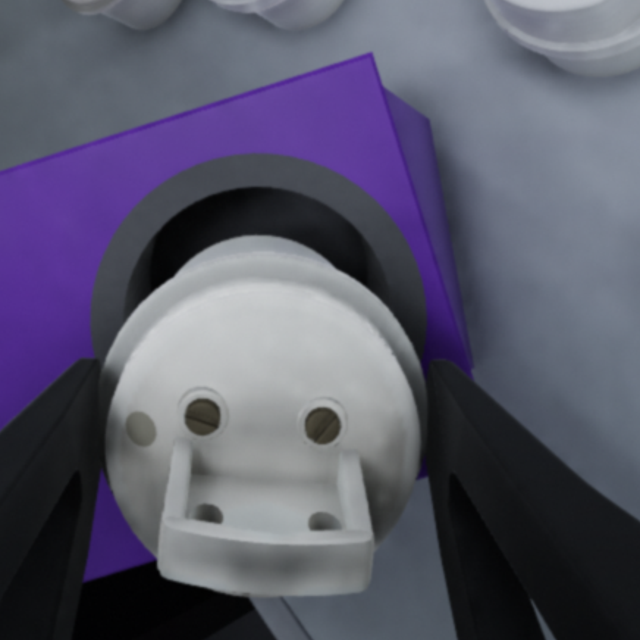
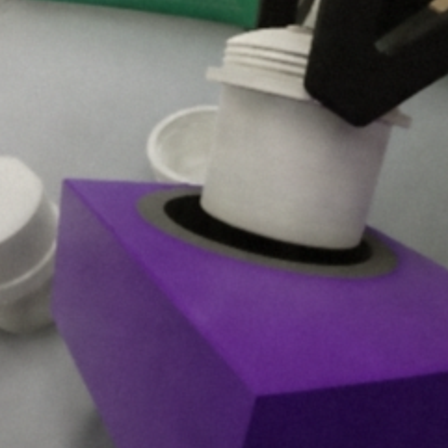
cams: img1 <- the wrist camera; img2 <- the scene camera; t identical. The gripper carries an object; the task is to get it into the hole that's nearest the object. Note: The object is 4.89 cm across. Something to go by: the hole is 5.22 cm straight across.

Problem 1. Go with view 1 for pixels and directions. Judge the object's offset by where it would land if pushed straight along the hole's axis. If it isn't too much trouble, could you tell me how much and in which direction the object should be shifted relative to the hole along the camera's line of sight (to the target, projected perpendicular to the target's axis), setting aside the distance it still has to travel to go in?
2.6 mm toward the camera
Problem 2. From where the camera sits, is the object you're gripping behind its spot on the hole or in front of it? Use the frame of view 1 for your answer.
Behind
